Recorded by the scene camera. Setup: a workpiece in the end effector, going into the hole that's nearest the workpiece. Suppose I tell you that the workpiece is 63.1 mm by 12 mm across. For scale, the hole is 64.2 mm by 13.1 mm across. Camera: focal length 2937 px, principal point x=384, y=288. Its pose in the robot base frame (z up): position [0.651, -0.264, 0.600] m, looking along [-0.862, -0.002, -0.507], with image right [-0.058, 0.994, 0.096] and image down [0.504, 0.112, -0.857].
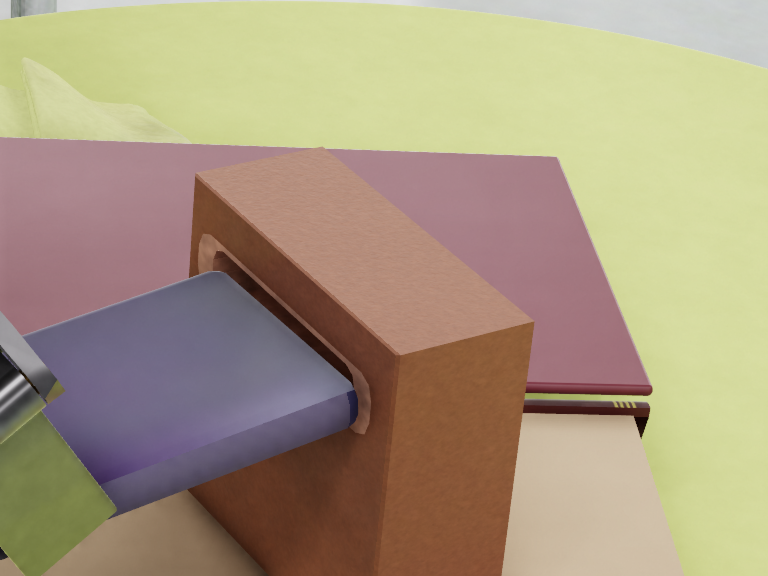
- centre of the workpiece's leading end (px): x=291, y=341
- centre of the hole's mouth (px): x=280, y=330
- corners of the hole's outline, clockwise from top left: x=214, y=243, x=355, y=373, x=351, y=422, x=211, y=291
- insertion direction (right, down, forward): [0.84, -0.20, 0.50]
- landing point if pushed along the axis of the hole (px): x=296, y=340
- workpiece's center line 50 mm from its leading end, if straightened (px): x=97, y=389
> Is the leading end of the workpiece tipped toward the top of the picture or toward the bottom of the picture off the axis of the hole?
up
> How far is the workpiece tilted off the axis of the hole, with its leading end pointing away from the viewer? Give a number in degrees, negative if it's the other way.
-3
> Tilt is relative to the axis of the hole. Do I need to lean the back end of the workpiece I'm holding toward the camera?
Yes.
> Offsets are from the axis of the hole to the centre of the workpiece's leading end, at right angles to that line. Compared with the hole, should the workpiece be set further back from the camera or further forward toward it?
Further back
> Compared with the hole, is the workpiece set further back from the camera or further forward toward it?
Further forward
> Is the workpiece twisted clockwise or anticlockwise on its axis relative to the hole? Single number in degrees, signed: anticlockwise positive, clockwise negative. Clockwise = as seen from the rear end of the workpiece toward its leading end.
+1
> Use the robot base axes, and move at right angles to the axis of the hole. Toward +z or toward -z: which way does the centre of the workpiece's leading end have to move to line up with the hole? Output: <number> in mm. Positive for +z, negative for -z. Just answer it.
-1.3
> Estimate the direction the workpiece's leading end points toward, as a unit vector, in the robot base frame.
[-0.59, 0.80, 0.11]
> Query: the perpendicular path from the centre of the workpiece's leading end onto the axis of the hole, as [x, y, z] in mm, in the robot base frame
[-5.8, -4.1, -1.3]
